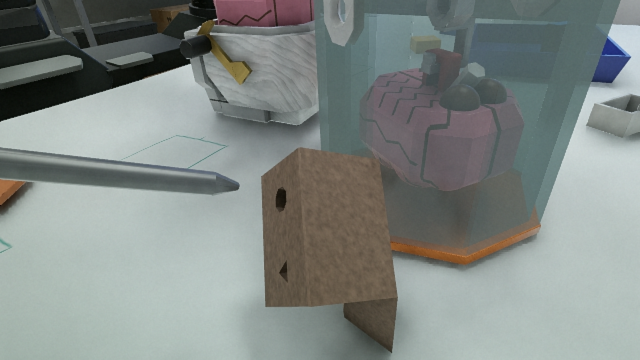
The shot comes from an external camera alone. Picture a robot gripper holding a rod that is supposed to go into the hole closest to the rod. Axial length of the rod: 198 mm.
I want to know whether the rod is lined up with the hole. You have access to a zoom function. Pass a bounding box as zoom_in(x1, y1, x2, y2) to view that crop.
zoom_in(90, 60, 320, 290)
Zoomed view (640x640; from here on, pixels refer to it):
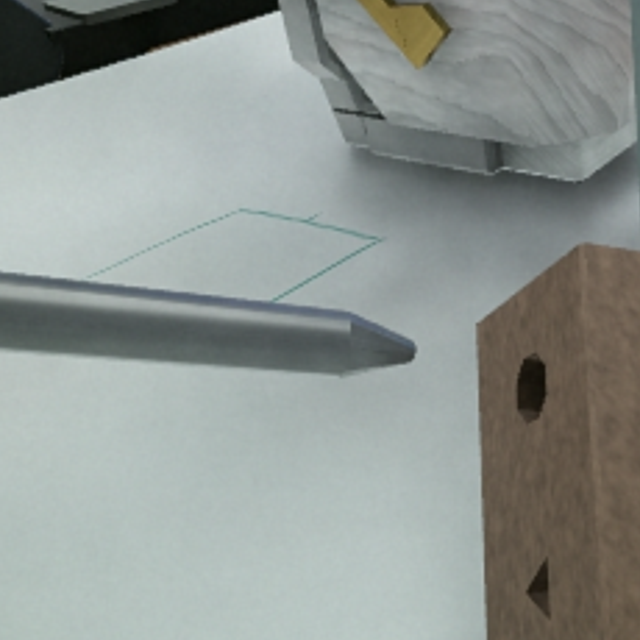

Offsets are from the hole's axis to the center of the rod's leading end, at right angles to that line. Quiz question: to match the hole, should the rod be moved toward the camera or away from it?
Toward it

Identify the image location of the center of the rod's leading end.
[414, 351]

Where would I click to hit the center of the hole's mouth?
[530, 388]

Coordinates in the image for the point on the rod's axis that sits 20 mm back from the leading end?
[192, 330]

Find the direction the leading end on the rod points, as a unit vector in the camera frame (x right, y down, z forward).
[0.86, 0.10, 0.50]

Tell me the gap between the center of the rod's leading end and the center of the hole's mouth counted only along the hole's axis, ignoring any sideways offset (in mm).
12

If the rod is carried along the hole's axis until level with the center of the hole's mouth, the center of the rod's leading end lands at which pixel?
[525, 360]

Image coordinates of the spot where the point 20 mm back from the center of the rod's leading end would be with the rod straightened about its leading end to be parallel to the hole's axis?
[192, 333]
